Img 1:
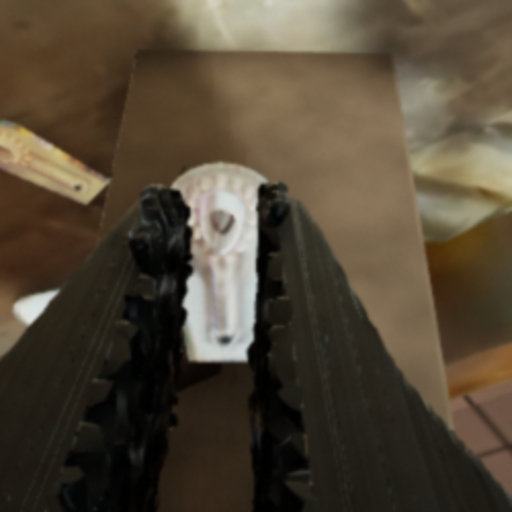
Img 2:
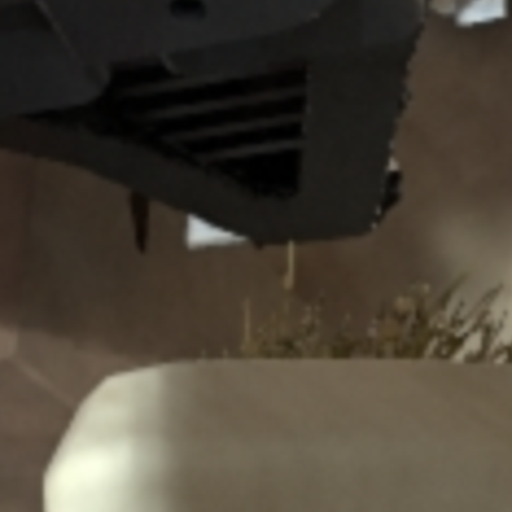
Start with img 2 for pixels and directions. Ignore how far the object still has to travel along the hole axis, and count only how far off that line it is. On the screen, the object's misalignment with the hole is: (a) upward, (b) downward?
(b) downward
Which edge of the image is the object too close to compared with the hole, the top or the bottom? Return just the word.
bottom
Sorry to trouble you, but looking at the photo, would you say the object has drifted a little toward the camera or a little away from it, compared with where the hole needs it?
toward
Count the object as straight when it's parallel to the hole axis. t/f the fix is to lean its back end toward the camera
true
